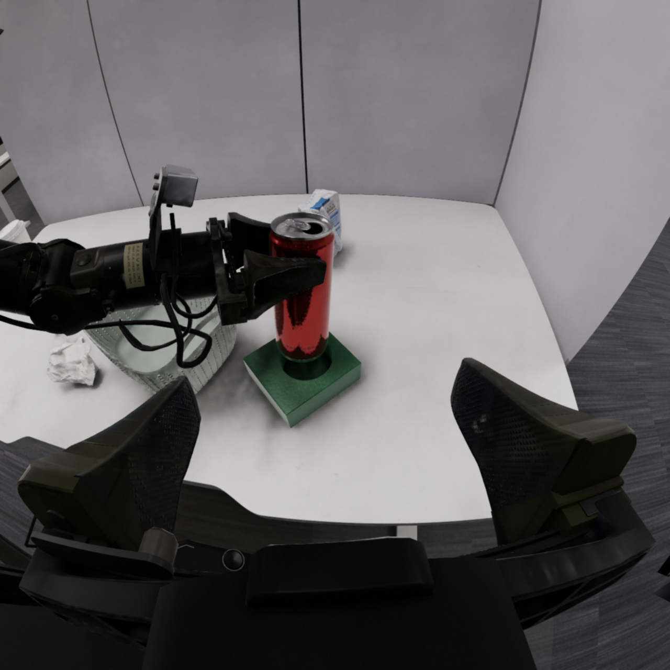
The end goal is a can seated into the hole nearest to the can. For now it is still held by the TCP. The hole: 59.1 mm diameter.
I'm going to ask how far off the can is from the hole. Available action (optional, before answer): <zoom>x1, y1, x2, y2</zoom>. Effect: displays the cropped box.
<zoom>200, 190, 430, 420</zoom>
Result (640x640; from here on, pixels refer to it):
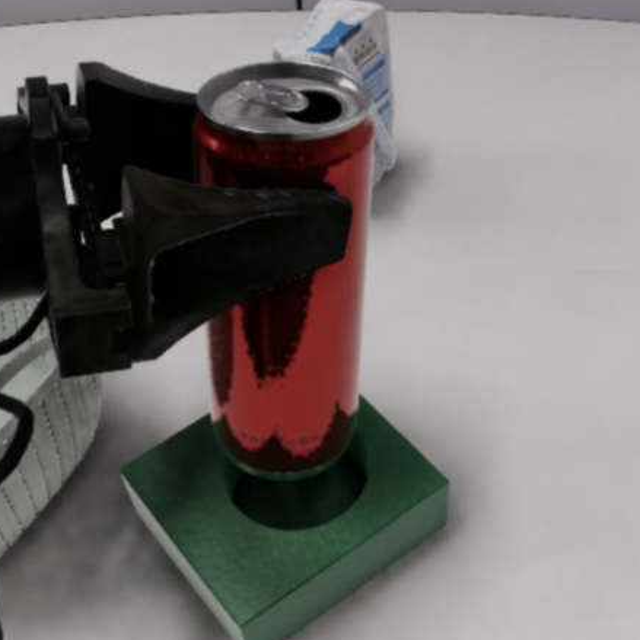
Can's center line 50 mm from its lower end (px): (283, 337)
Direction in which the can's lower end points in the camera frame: [-0.06, 0.73, 0.68]
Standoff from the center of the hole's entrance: 6 mm
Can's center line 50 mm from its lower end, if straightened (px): (271, 352)
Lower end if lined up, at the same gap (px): (294, 458)
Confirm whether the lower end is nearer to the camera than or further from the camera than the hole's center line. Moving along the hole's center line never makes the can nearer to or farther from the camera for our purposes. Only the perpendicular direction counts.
Further
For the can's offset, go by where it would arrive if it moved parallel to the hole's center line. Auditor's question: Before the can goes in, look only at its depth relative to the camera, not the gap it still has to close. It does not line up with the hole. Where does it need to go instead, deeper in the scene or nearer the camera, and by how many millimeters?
Nearer the camera, 13 mm
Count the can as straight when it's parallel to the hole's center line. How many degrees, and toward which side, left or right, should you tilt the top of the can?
6 degrees, left
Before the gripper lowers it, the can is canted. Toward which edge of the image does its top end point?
Right
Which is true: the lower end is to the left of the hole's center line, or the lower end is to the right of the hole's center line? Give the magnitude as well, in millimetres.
Left, 2 mm
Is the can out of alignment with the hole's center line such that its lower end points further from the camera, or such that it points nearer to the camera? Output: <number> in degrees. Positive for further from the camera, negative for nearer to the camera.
-8
